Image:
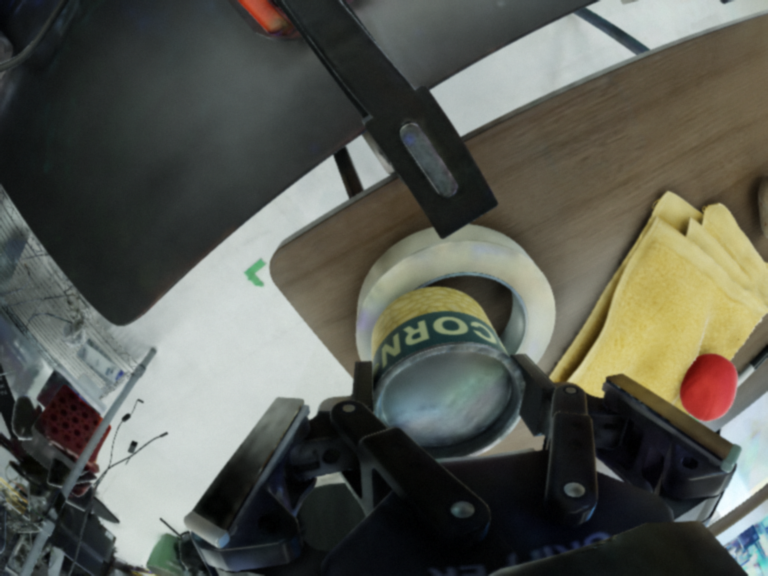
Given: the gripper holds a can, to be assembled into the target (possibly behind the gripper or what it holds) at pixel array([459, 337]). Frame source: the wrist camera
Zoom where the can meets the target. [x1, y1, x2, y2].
[240, 150, 580, 490]
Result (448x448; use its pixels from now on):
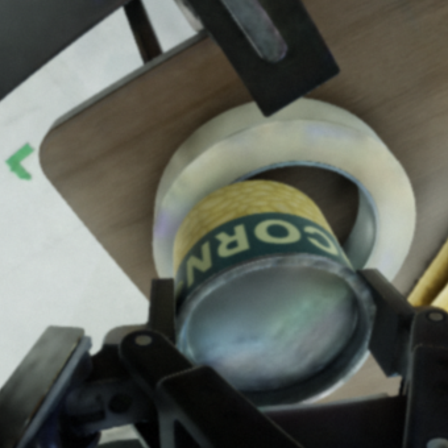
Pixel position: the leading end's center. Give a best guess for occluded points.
(252, 252)
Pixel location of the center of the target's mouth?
(289, 246)
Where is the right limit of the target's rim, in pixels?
(376, 221)
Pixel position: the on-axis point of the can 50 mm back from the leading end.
(273, 333)
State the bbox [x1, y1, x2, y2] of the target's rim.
[197, 164, 376, 313]
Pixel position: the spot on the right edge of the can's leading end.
(327, 229)
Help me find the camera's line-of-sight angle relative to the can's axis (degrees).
33 deg
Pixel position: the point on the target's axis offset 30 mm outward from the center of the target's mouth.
(304, 294)
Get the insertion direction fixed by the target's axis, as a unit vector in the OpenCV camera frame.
[-0.02, -0.48, 0.88]
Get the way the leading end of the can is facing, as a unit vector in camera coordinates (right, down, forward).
[-0.03, -0.40, 0.92]
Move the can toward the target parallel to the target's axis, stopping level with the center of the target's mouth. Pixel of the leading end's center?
(251, 245)
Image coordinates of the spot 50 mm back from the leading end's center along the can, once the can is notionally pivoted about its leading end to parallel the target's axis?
(271, 343)
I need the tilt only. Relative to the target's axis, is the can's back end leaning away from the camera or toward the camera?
toward
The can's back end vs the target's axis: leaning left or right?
right
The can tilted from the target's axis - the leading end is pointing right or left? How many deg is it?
left, 2 deg
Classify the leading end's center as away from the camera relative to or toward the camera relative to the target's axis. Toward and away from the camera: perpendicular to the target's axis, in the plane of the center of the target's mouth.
toward
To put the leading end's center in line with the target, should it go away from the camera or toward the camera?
away
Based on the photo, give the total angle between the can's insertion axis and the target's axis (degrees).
5 deg
